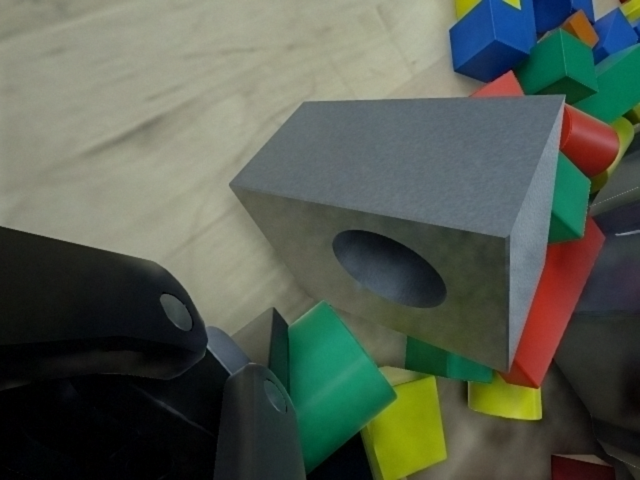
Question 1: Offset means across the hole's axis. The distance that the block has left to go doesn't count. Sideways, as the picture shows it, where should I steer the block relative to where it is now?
Further left
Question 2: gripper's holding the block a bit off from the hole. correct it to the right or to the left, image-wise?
to the left
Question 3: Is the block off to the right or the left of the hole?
It's off to the right.
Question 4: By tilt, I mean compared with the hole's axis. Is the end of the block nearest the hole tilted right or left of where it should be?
right
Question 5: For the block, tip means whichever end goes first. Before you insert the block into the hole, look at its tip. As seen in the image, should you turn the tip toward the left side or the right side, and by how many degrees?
The left side, 22 degrees
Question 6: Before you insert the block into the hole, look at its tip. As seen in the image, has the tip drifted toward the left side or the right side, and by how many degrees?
The right side, 22 degrees
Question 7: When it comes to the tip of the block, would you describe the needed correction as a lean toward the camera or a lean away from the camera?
Away
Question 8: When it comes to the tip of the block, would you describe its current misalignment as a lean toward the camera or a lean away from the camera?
Toward
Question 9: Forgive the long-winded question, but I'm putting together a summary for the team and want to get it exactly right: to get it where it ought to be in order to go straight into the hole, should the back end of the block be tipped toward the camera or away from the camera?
Toward
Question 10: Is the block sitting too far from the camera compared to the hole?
Yes
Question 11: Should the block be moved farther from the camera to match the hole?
No
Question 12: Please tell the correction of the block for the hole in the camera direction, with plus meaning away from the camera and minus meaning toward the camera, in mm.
-8.4 mm
